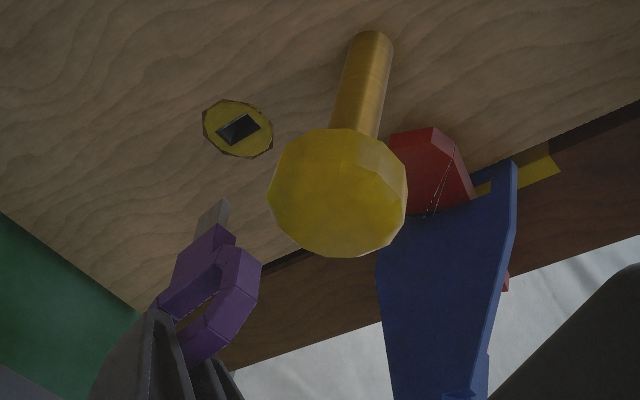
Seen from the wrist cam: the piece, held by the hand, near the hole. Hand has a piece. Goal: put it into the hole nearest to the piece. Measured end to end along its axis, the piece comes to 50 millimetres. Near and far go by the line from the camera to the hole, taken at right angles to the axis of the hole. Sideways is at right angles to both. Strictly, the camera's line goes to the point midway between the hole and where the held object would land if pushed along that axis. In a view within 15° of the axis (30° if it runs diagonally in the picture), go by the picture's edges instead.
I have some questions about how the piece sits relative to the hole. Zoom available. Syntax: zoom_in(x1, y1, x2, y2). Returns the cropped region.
zoom_in(100, 60, 370, 330)
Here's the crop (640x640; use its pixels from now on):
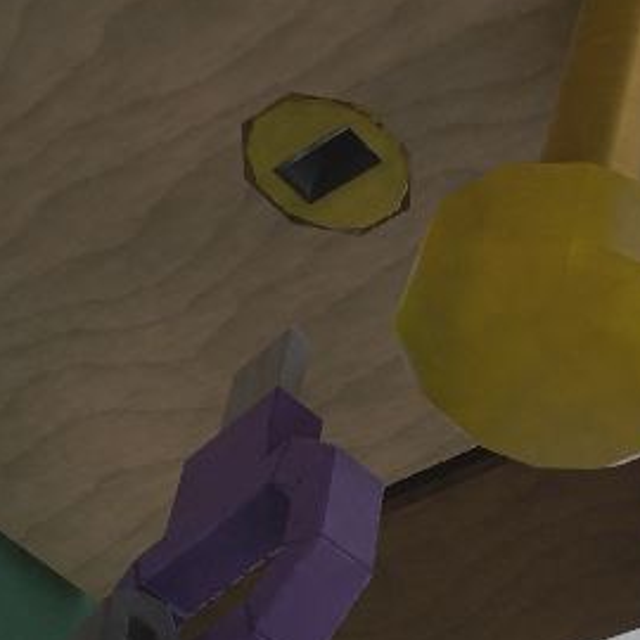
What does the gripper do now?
Swing the piece's rear end 5.6 degrees left and 12.6 degrees to the far side, pivoting on its leading end. Turn it 5.5 degrees clockwise, as seen from its rear end. Shift the piece 2.4 mm left and 6.8 mm to the near side. Then slide it straight in.
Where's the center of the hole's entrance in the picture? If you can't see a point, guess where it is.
[326, 165]
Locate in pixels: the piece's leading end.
[275, 346]
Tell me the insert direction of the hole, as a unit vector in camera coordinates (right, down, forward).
[0.19, -0.70, 0.69]
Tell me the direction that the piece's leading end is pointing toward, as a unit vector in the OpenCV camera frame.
[0.02, -0.59, 0.81]
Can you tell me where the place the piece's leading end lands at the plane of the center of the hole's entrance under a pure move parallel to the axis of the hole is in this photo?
[329, 213]
